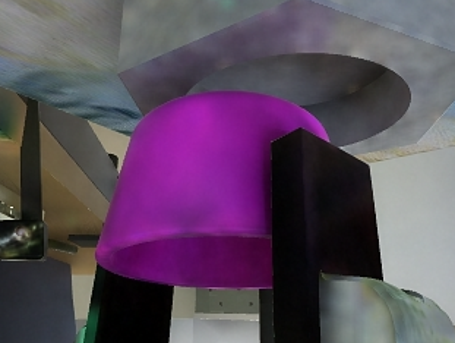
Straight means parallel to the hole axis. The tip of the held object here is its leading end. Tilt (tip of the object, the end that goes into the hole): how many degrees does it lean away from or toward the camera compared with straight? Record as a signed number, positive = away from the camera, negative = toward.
6°
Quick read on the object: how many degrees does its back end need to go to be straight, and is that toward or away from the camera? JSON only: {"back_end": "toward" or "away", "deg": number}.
{"back_end": "away", "deg": 6}
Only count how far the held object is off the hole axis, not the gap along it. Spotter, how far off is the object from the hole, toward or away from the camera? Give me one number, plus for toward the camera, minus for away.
+3 mm
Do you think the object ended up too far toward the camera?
Yes
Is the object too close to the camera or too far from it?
Too close
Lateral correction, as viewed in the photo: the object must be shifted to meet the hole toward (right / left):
Right
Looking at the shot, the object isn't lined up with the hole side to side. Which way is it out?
Left
